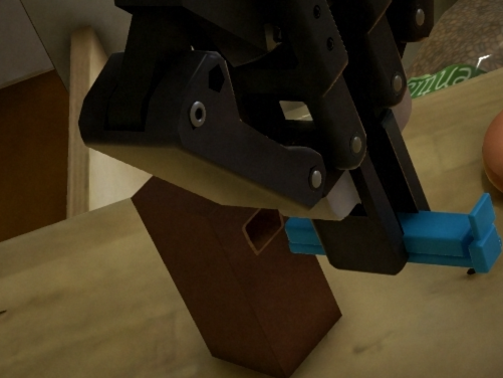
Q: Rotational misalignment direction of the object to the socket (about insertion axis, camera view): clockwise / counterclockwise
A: clockwise

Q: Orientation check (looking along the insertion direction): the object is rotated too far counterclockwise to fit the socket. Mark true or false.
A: False

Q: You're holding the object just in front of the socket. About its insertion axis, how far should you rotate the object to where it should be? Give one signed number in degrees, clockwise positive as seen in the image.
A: -6°

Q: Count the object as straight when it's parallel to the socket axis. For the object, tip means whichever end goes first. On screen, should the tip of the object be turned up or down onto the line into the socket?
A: up

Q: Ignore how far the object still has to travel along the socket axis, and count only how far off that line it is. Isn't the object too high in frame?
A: Yes

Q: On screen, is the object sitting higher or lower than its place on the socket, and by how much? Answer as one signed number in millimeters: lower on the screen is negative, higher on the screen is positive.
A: +1.3 mm

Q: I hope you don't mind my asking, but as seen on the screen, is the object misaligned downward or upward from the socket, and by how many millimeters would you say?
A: Upward, 1.3 mm

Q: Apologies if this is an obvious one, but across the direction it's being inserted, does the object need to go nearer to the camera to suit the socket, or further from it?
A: nearer

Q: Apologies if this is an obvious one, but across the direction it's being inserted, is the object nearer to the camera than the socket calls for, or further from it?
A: further

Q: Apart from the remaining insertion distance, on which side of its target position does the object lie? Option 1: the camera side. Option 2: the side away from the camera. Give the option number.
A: 2

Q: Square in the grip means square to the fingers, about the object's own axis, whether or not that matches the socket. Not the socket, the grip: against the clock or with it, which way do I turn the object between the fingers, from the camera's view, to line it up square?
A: against

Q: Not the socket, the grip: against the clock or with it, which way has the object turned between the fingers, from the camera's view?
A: with

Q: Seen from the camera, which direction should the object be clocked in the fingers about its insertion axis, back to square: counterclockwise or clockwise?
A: counterclockwise

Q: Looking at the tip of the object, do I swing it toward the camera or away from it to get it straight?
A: Away

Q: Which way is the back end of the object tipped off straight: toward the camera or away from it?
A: The back end is tipped away from the camera.

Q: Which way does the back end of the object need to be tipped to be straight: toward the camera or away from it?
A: The back end needs to be tipped toward the camera.
